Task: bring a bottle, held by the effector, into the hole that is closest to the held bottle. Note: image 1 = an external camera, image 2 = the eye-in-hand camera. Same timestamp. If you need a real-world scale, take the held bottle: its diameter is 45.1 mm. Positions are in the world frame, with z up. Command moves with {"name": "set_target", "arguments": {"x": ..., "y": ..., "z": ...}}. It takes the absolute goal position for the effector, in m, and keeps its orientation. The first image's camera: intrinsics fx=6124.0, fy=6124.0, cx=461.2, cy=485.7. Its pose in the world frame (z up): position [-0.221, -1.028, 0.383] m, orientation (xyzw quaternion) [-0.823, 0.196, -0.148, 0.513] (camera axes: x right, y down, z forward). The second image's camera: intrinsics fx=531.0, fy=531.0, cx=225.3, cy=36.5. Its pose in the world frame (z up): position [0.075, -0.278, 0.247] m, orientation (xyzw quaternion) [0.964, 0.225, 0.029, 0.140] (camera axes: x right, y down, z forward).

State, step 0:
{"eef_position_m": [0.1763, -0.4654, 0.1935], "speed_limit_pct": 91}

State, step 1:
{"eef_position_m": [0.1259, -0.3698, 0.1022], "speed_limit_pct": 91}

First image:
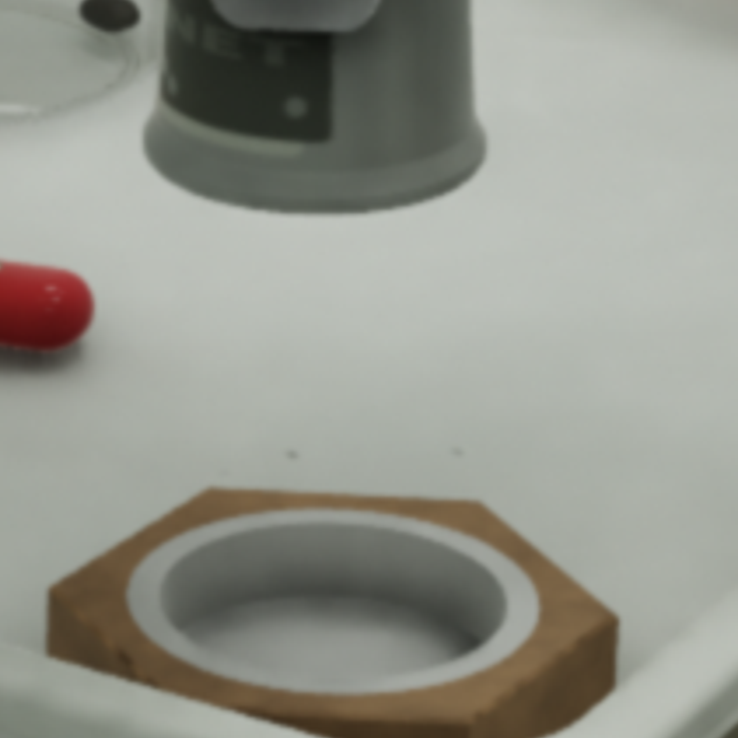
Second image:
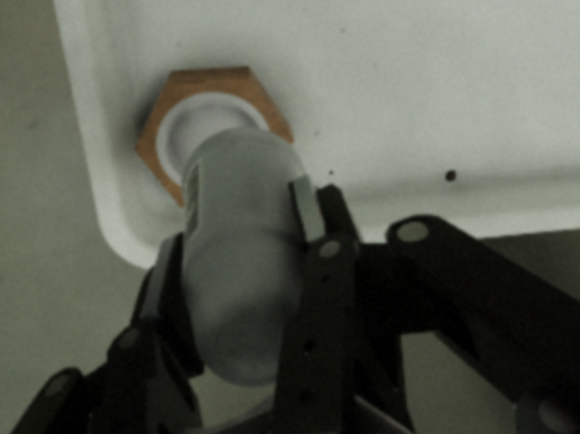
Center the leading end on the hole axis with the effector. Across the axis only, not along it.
{"name": "set_target", "arguments": {"x": 0.1211, "y": -0.3887, "z": 0.1022}}
